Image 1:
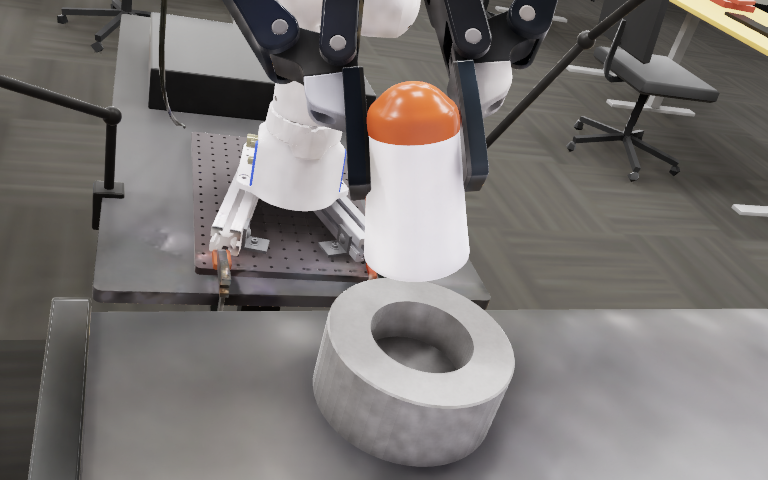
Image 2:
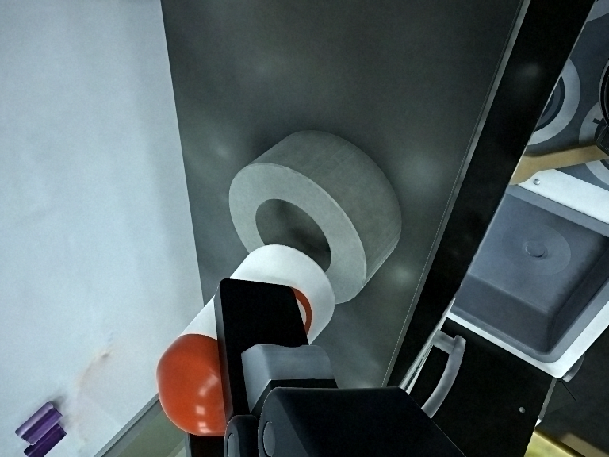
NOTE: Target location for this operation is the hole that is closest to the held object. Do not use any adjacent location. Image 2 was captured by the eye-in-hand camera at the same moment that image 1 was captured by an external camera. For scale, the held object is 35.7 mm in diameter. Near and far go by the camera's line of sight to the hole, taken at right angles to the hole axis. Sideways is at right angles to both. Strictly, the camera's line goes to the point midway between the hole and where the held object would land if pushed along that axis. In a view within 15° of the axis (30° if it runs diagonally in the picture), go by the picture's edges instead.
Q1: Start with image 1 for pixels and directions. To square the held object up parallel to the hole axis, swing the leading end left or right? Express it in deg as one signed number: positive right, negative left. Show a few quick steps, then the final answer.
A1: Leading end at [416, 256]
50 mm back along its center line: [412, 115]
If it were straight, that would be at [458, 124]
The difference has a component of 46.0 px left
At about 3.25 px/mm, that's 46.0 / 3.25 = 14.2 mm
Its rear end leans asin(14.2 / 50) = 16° that way, so its leading end points right
Answer: -16
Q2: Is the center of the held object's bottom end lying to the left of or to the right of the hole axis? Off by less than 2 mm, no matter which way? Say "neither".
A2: left
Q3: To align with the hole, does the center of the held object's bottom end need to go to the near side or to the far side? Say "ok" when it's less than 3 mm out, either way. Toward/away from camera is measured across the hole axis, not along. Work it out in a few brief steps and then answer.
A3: Image 1: leading end at [416, 256], hole at [422, 335]
Image 2: leading end at [288, 288], hole at [291, 239]
Let g be the gap along the axis, d the offset away from image 1's camera, and s the offset to the right in image 1
s ≈ -10.2 mm
In image 1 it looks 24.4 mm out along the axis: 0.79 g + 0.61 d + 0.02 s = 24.4
In image 2 it looks 11.6 mm across the axis (down is positive): 1.0 d - 0.02 s = 11.6
Solving: g = 22.3 mm, d = 11.4 mm
Answer: near side
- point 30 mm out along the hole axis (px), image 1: [446, 265]
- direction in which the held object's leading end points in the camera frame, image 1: [0.04, 0.88, 0.47]
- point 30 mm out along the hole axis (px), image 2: [241, 287]
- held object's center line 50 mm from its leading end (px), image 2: [204, 388]
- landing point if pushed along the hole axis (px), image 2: [324, 251]
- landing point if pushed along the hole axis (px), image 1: [400, 307]
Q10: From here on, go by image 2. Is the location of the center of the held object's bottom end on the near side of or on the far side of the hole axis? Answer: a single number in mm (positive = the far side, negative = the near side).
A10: -9.5
